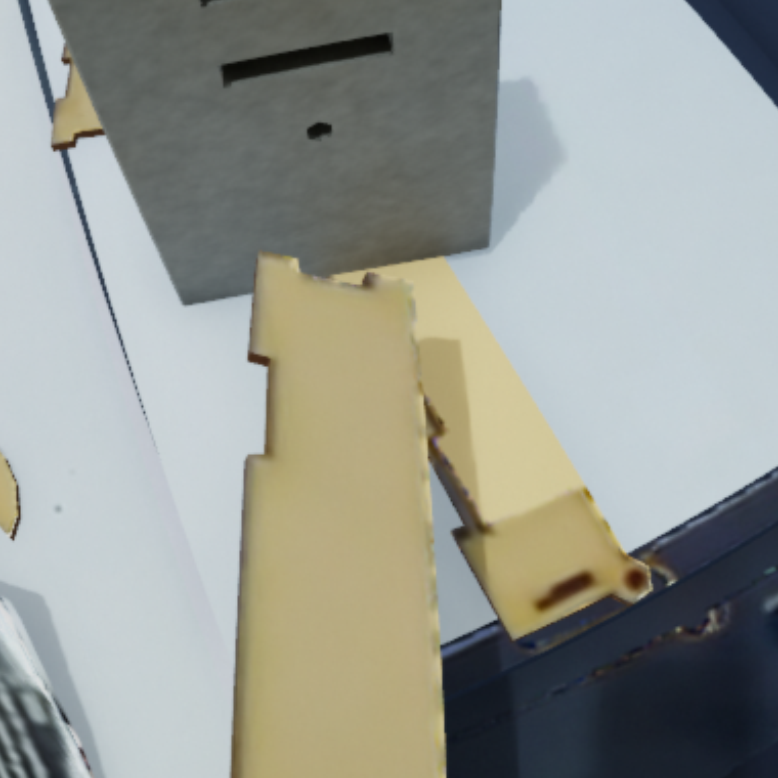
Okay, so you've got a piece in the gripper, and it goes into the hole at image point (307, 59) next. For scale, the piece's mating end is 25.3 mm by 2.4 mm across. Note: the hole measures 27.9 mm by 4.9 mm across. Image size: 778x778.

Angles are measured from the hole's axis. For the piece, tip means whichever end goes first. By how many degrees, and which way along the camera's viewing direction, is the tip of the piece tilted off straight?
6° away from the camera

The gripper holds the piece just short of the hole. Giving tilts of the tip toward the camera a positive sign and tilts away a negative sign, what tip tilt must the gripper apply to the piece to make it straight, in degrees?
+6°

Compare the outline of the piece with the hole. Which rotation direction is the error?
Clockwise

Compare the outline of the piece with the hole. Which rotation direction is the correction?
Counterclockwise

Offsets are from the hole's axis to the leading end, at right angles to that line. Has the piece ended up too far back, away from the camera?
Yes

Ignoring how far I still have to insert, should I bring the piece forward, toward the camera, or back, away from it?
I should bring it forward.

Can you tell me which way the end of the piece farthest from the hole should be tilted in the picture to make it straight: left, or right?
Right

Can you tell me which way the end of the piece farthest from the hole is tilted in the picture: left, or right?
Left
